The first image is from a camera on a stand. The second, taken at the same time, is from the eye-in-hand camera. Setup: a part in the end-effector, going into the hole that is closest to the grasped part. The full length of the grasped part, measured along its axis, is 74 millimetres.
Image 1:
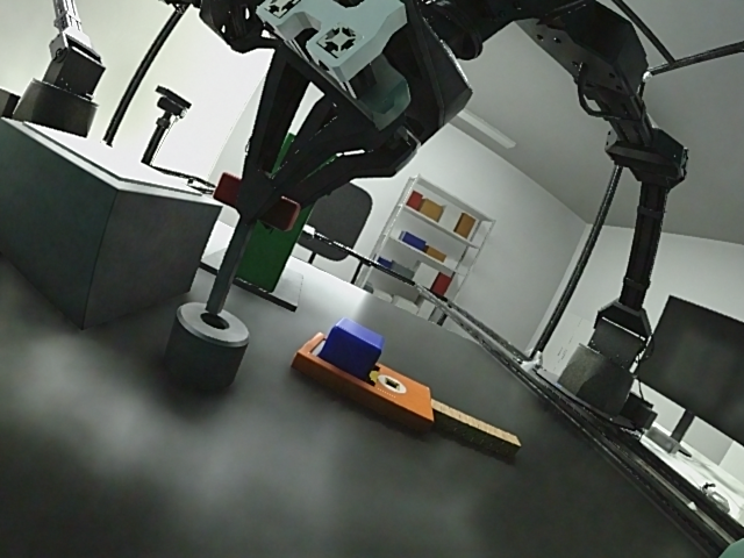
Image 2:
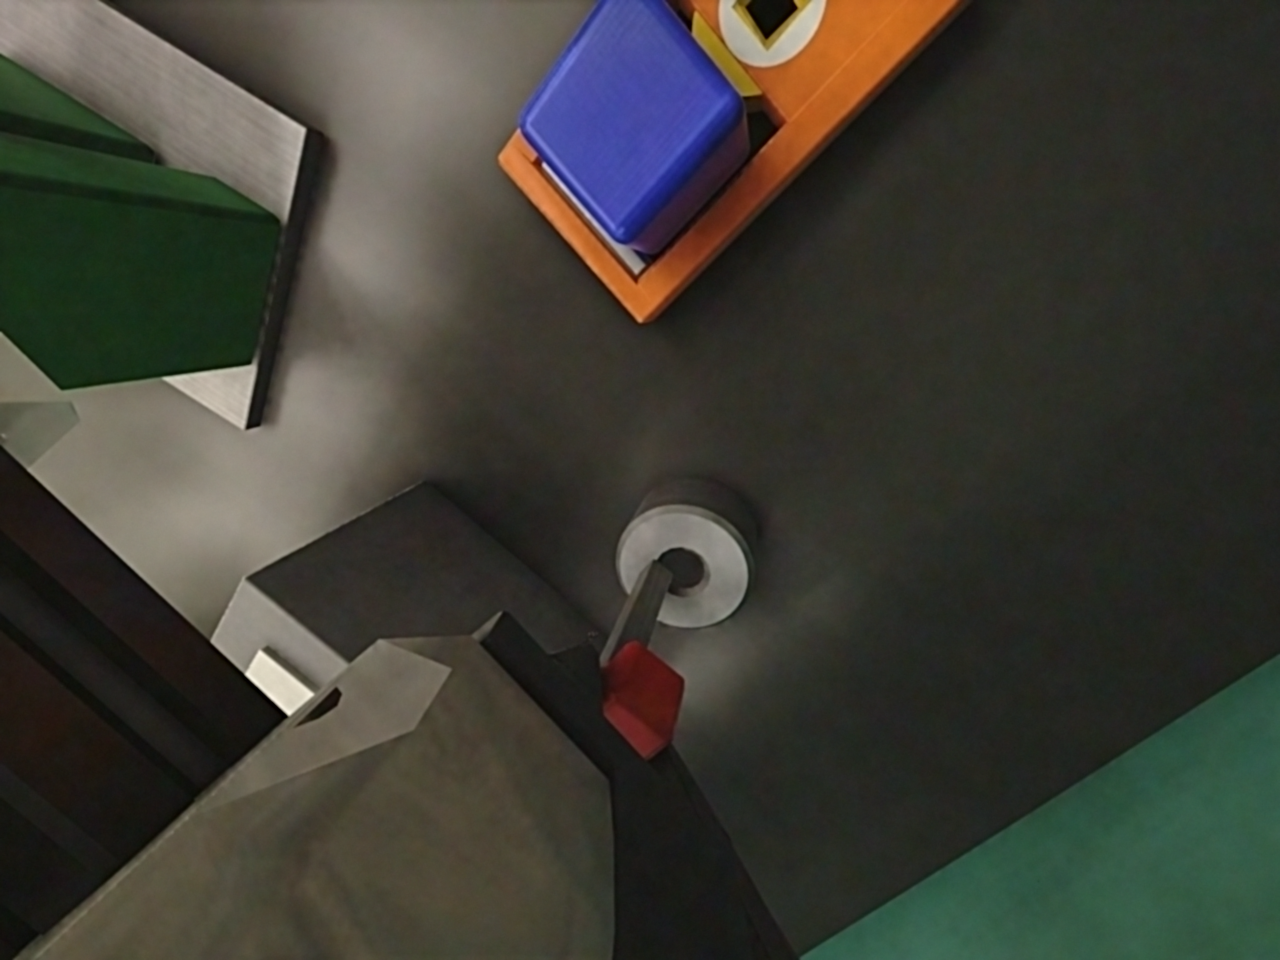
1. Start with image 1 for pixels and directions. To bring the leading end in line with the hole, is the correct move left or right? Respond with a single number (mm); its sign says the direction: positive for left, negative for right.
-3.1

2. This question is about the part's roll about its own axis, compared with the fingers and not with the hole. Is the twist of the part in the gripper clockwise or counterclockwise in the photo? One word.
counterclockwise

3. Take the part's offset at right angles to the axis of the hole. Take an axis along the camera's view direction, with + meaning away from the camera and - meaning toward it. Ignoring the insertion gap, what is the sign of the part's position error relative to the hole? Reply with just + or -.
+

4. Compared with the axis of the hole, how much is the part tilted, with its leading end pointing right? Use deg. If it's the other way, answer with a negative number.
1.3

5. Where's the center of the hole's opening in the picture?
(215,321)

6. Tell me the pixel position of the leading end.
(212,311)

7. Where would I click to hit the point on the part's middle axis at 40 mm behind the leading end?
(237,246)

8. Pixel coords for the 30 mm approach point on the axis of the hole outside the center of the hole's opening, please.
(234,271)

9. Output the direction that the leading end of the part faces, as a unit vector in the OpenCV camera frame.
[-0.43, 0.89, 0.12]

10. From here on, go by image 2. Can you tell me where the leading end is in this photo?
(656,573)

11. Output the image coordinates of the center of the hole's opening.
(682,572)

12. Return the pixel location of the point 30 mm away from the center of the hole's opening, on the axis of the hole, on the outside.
(664,629)

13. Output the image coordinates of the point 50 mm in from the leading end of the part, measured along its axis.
(609,687)

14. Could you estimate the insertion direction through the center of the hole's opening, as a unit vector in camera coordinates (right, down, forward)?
[0.23, -0.33, 0.92]

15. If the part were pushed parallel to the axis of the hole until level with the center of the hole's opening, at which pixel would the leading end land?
(657,570)

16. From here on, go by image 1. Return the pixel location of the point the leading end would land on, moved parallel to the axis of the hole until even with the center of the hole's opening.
(211,314)
